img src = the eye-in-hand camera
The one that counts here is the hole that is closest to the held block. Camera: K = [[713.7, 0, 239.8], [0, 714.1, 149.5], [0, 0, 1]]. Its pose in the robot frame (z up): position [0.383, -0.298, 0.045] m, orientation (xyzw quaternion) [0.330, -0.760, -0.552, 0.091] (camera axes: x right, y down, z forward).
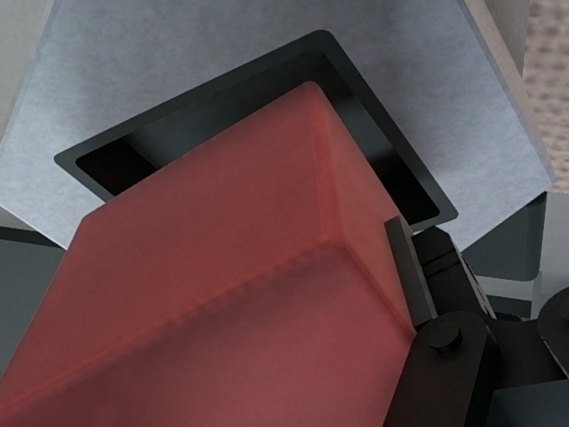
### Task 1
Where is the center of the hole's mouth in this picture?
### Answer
(263, 189)
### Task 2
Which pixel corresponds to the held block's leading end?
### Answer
(266, 254)
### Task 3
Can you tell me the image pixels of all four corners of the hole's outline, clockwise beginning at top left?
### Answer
(67, 161), (318, 45), (444, 215), (227, 285)
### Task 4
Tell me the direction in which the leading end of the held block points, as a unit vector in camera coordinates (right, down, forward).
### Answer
[0.04, -0.41, 0.91]
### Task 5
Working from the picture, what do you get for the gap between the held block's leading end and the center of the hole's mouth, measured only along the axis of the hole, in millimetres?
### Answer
21.1 mm
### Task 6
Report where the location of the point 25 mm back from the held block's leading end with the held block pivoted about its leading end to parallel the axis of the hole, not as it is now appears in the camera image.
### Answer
(267, 344)
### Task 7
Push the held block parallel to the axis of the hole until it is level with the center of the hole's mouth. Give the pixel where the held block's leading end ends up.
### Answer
(266, 190)
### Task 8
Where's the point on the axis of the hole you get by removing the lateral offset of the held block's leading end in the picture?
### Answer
(263, 253)
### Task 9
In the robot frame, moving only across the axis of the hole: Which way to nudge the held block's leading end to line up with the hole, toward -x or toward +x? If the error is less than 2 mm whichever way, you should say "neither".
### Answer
neither
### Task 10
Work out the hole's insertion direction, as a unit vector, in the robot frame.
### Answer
[-0.04, 0.37, -0.93]
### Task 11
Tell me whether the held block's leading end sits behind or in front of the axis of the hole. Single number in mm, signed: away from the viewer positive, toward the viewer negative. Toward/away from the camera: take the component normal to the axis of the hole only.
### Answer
+0.6
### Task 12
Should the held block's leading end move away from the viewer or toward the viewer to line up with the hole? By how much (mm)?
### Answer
toward, 0.6 mm
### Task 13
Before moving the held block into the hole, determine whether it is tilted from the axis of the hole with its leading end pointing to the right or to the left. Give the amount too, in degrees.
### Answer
right, 1 degree
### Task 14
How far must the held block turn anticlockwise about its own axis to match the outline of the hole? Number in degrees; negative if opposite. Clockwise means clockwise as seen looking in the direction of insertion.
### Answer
-1
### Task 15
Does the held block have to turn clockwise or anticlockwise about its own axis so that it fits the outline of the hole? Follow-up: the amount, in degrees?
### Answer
clockwise, 1 degree
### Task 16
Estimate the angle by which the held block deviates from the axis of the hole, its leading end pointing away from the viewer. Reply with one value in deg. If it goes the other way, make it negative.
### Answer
+25
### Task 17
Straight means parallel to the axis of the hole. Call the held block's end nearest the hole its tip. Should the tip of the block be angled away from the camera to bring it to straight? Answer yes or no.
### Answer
no
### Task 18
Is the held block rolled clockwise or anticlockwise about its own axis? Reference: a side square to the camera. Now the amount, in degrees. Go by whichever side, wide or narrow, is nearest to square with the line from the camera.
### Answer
anticlockwise, 33 degrees
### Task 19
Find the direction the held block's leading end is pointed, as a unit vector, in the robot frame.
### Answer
[-0.33, 0.62, -0.71]
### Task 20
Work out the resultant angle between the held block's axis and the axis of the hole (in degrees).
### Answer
25 degrees
